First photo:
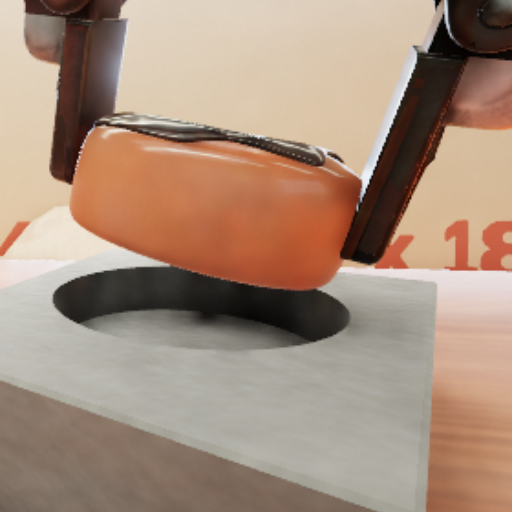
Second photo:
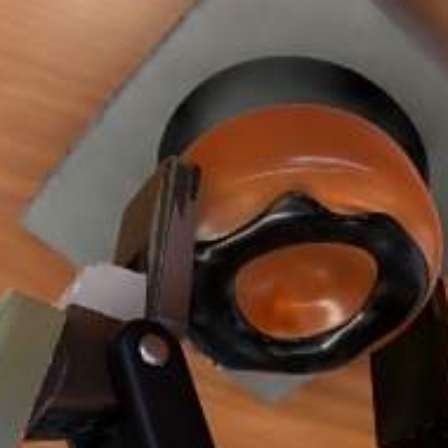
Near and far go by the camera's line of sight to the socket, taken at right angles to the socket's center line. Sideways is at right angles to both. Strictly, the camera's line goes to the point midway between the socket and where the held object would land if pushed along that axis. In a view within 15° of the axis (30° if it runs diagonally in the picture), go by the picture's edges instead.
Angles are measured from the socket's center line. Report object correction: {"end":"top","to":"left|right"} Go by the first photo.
{"end":"top","to":"left"}
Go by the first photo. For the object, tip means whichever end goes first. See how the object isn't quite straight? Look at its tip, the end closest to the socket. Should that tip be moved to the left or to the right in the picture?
Right
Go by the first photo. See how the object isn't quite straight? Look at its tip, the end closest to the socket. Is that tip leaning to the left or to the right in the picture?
Left
